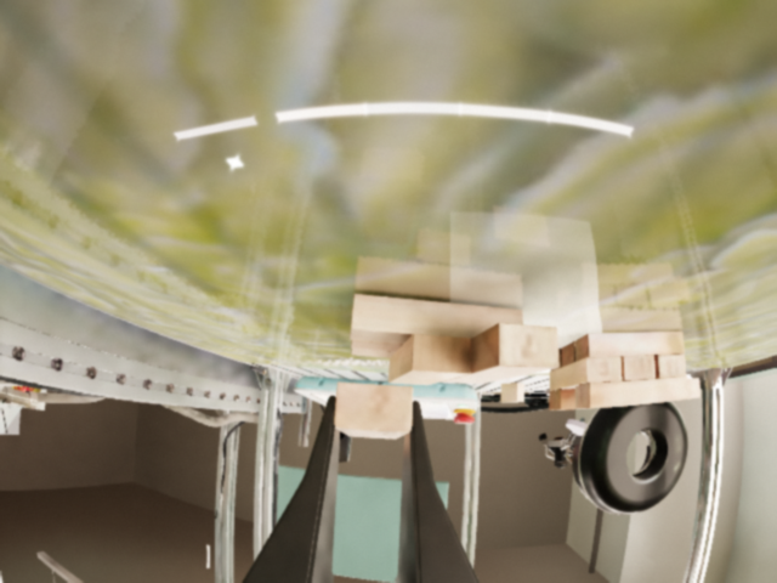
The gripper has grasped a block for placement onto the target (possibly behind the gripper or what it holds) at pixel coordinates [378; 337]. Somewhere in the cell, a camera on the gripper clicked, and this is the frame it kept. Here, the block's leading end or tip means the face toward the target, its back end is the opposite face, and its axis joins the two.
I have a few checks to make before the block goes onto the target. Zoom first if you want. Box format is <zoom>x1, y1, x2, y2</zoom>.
<zoom>270, 300, 440, 470</zoom>
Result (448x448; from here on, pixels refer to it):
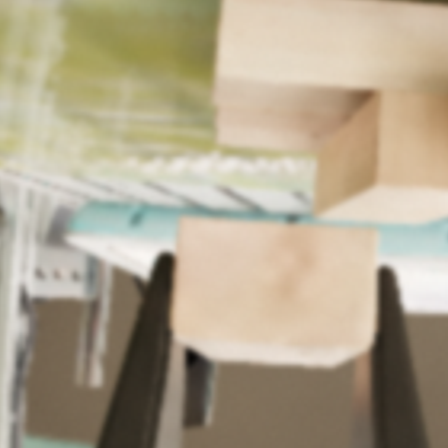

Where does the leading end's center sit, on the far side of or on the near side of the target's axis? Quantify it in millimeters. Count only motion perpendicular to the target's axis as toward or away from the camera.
Hard to tell from this view: probably between 9.0 mm to the near side and 2.0 mm to the far side. A closer look or another angle would help.

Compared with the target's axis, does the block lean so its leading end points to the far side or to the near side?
far side

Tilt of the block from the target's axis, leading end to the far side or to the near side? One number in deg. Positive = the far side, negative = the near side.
7

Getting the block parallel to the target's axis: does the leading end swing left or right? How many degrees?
right, 1°

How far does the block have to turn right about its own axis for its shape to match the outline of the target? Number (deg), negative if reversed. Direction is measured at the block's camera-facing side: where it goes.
5

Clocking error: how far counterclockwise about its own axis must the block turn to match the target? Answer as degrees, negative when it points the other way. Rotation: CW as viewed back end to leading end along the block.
-5
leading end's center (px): [276, 263]
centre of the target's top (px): [287, 98]
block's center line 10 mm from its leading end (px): [272, 326]
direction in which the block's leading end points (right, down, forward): [0.05, -0.90, 0.42]
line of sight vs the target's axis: 79°
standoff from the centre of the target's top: 26.9 mm
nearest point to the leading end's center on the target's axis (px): [276, 263]
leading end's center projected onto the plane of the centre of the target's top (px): [287, 97]
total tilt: 7°
